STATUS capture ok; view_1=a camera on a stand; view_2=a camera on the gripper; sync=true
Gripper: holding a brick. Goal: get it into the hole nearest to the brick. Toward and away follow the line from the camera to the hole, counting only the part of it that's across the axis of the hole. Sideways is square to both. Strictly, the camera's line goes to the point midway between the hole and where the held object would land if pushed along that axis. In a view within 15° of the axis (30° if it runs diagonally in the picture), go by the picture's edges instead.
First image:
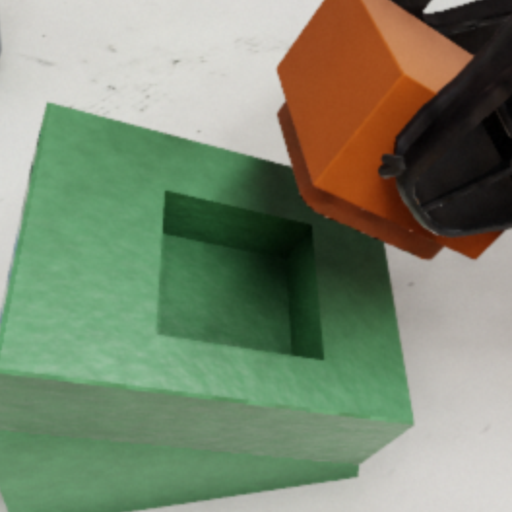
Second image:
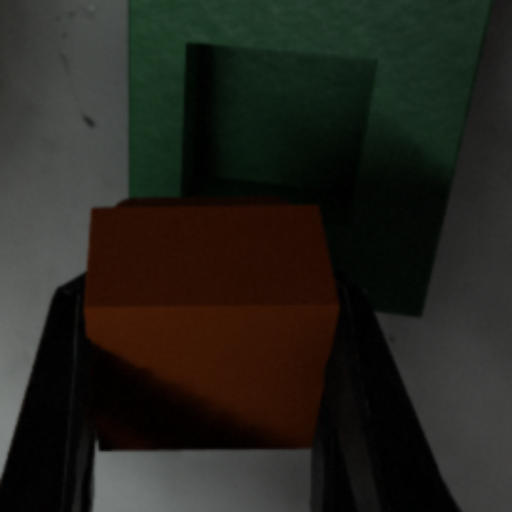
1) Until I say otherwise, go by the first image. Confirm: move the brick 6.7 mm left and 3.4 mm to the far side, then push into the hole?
Not yet. Swing the brick's tail end 3° left and 17° to the near side, pivoting on its leading end. Then make that move, and push it straight in.

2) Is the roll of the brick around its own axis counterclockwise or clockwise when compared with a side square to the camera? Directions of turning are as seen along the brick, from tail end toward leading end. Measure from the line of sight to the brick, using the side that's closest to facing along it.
counterclockwise
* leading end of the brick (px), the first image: [352, 184]
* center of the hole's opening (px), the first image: [242, 273]
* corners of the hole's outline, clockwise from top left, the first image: [164, 190], [311, 224], [324, 360], [155, 334]
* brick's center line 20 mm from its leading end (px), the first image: [433, 89]
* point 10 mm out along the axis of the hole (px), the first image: [261, 245]
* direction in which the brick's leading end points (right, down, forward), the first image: [-0.57, 0.68, 0.46]
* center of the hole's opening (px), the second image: [271, 138]
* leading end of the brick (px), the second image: [200, 260]
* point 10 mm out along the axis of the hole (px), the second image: [265, 161]
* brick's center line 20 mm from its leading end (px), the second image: [206, 361]
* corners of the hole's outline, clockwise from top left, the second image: [185, 42], [377, 59], [350, 227], [180, 206]
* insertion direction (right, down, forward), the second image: [0.22, -0.53, 0.82]
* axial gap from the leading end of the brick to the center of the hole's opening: 38.5 mm
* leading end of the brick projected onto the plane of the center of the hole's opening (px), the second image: [236, 154]
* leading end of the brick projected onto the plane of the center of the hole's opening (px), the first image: [262, 303]
